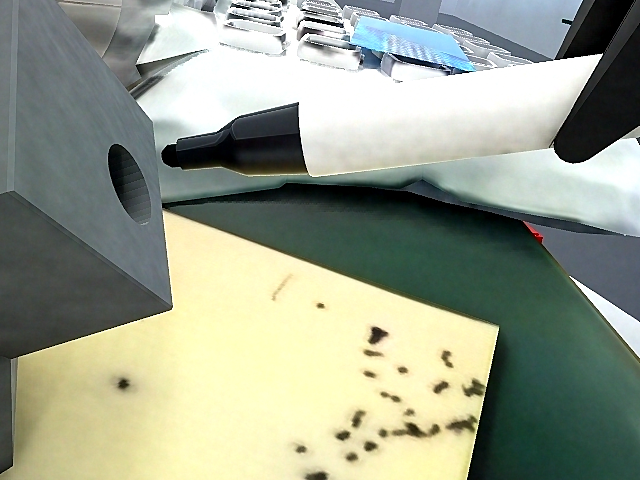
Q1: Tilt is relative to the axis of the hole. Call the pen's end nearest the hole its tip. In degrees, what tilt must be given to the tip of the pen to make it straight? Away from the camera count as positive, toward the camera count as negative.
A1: -3°
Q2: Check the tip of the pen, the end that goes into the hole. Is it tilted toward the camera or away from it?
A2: Away from it
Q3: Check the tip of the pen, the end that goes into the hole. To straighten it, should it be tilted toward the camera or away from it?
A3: Toward the camera
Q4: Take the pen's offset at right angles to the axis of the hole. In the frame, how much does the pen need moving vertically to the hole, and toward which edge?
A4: 3.5 mm, toward the bottom edge
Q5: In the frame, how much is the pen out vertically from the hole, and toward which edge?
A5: 3.5 mm, toward the top edge
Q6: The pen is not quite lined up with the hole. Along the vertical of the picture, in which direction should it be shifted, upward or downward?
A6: Downward
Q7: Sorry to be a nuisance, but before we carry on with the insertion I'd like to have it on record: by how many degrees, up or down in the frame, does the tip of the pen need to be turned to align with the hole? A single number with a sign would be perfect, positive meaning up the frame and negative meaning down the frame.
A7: -10°
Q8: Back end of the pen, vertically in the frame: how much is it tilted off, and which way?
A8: 10°, down
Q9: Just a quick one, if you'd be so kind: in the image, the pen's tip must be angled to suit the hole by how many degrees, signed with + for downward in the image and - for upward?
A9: +10°
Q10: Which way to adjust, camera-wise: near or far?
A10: Near.
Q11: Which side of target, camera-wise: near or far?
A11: Far.
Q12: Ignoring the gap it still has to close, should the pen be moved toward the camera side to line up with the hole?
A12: Yes
